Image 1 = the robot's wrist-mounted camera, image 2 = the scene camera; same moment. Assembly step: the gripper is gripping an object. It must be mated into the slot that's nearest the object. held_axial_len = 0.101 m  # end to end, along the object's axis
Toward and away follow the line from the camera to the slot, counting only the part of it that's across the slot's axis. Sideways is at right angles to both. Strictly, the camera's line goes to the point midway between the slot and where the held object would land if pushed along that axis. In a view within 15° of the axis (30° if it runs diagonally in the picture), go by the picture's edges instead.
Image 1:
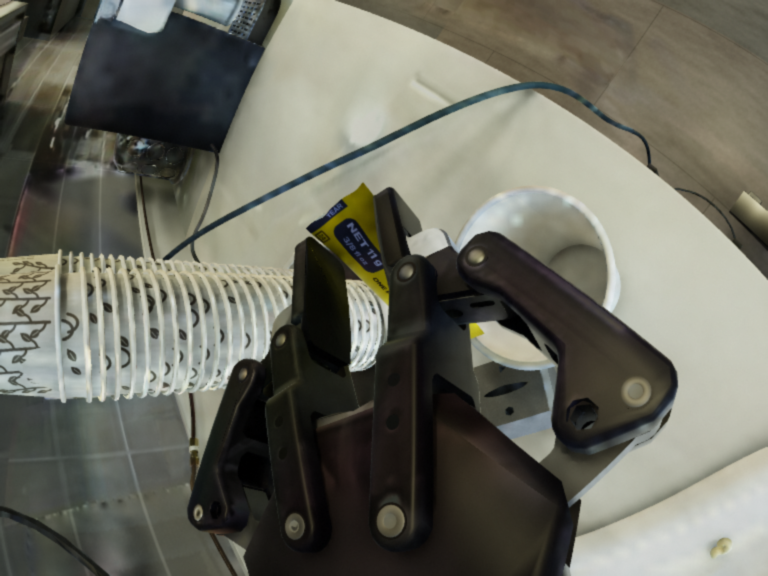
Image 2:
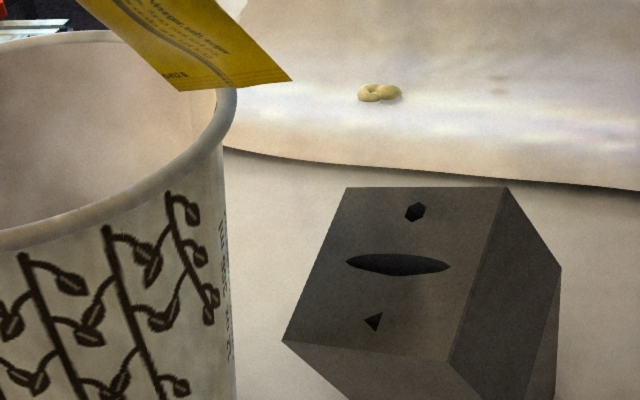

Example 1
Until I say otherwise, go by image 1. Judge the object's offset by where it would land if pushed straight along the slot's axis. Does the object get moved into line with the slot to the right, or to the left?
right

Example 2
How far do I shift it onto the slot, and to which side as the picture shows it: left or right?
2.6 mm to the right

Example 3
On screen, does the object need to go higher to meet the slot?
No

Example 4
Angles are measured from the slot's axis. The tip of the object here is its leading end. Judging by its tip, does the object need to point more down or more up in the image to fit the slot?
up

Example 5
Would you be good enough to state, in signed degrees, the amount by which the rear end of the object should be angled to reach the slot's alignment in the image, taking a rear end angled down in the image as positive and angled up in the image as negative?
+4°

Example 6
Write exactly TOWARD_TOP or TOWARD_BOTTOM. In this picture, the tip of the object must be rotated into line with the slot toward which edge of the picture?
TOWARD_TOP
